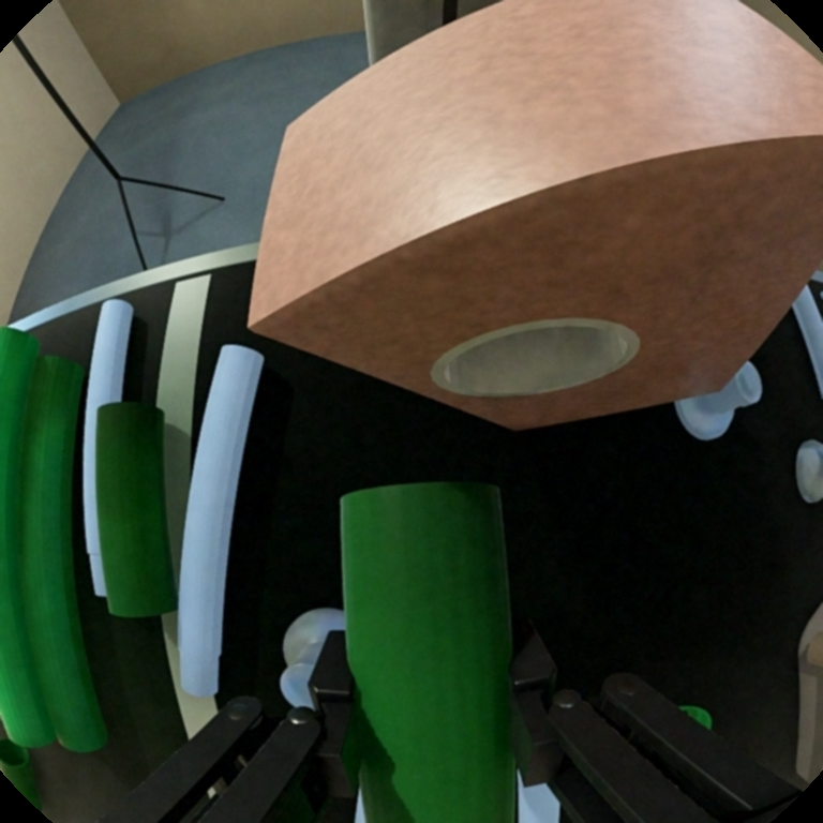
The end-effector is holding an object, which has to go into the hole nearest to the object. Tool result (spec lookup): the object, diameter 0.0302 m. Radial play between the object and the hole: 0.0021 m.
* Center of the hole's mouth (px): x=536, y=366
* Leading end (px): x=420, y=498
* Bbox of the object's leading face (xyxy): [340, 481, 498, 508]
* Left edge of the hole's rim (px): x=444, y=376
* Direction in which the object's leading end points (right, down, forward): [-0.06, -0.93, 0.37]
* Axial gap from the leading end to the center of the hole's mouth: 22 mm
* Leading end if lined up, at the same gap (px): x=552, y=485
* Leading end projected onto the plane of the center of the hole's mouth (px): x=413, y=389

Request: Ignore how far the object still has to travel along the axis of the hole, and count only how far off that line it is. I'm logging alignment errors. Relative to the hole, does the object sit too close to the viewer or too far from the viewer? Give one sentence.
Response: It sits too far from the viewer.

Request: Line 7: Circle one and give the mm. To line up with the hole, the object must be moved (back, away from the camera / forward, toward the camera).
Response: Forward, toward the camera, 5 mm

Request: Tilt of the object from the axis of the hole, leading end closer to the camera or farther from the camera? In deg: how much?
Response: Farther, 8°

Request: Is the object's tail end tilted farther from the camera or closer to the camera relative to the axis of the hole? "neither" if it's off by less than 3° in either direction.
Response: Closer

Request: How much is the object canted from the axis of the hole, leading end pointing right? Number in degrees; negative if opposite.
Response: -1

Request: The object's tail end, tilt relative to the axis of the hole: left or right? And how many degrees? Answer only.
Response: Right, 1°
